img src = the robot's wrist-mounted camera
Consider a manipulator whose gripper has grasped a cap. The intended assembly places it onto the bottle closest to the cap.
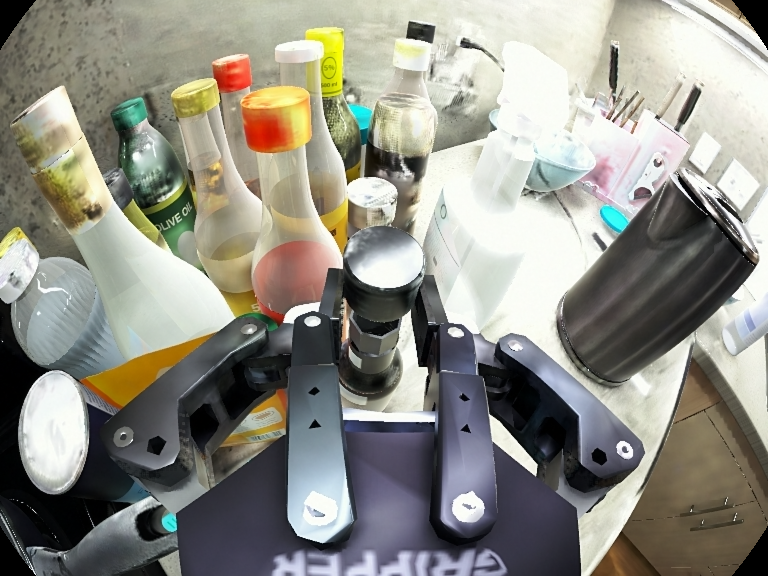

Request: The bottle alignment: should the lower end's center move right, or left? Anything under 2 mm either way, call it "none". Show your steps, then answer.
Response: Lower end at [380, 288], bottle at [377, 314]
Gap along the axis ≈ 24.4 mm
Pushed straight on, it lands at [376, 316]
Its miss has a component of 0.2 px left
Scale that way ≈ 1.94 px/mm
Offset = 0.2 / 1.94 = 0.1 mm
=> none
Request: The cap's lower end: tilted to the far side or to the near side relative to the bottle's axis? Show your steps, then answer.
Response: Lower end at [380, 288]
20 mm back along its center line: [383, 262]
If it were straight, that would be at [384, 259]
The difference has a component of 2.2 px to the near side
At about 1.9 px/mm, that's 2.2 / 1.9 = 1.2 mm
Its top leans asin(1.2 / 20) = 3° that way, so its lower end points to the far side
=> far side
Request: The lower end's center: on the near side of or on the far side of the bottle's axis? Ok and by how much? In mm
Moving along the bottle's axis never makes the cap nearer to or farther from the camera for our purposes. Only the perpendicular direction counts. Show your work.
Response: Lower end at [380, 288], bottle at [377, 314]
Gap along the axis ≈ 24.4 mm
Pushed straight on, it lands at [376, 316]
Its miss has a component of 1.7 px to the near side
Scale that way ≈ 1.66 px/mm
Offset = 1.7 / 1.66 = 1.0 mm
=> near side, 1.0 mm
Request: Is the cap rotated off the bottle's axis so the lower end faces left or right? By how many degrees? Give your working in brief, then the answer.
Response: Lower end at [380, 288]
20 mm back along its center line: [383, 262]
If it were straight, that would be at [384, 259]
The difference has a component of 0.1 px left
At about 2.51 px/mm, that's 0.1 / 2.51 = 0.0 mm
Its top leans asin(0.0 / 20) = 0° that way
=> 0 degrees
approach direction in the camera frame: [-0.09, 0.58, 0.81]
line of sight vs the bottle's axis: 31 degrees
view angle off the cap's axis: 32 degrees
